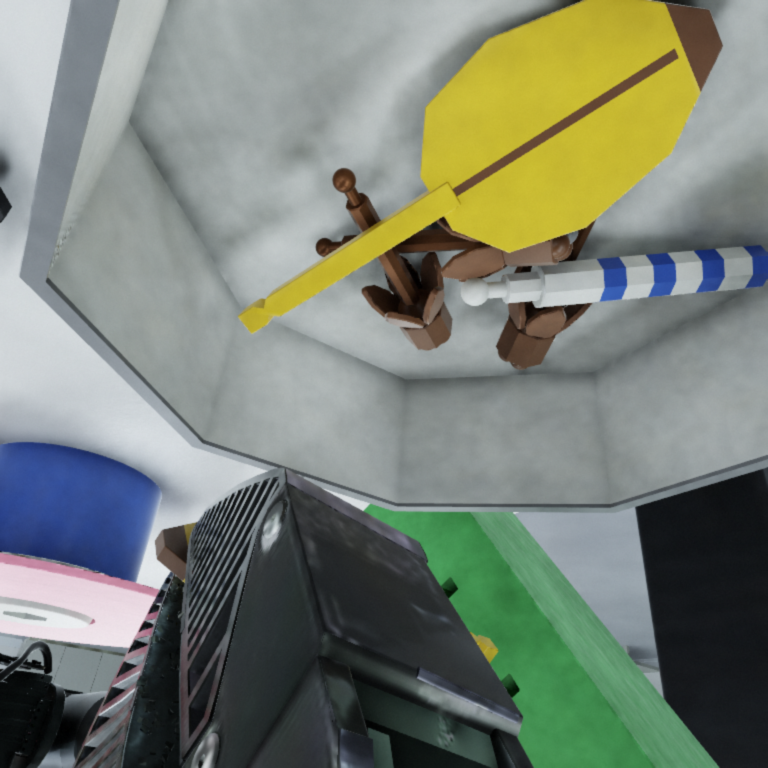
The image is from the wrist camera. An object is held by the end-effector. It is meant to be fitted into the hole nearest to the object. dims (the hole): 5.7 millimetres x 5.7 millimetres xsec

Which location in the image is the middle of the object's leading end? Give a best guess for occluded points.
(489, 651)
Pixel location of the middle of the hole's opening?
(508, 687)
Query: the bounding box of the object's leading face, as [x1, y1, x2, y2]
[479, 637, 499, 665]
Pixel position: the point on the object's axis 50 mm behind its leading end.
(354, 607)
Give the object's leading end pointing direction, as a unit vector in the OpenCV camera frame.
[0.73, 0.44, 0.52]
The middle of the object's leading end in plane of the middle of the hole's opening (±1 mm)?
No
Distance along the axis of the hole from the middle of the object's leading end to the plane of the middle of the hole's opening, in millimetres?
15.4 mm
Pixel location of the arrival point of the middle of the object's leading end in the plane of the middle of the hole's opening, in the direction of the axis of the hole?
(517, 660)
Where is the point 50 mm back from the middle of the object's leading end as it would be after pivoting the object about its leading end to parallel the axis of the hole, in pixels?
(371, 613)
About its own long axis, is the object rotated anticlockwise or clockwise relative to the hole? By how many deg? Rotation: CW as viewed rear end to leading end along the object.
Anticlockwise, 8 degrees
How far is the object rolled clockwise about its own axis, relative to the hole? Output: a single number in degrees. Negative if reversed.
-8
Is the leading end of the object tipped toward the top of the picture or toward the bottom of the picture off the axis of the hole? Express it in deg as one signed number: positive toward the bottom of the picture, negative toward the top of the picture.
0
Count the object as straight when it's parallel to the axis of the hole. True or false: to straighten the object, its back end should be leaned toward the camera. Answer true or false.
true
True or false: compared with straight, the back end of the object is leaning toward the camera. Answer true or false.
false
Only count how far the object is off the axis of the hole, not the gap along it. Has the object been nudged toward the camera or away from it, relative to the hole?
Toward it
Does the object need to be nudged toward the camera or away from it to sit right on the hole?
Away from it
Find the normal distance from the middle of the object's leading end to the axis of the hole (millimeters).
8.0 mm
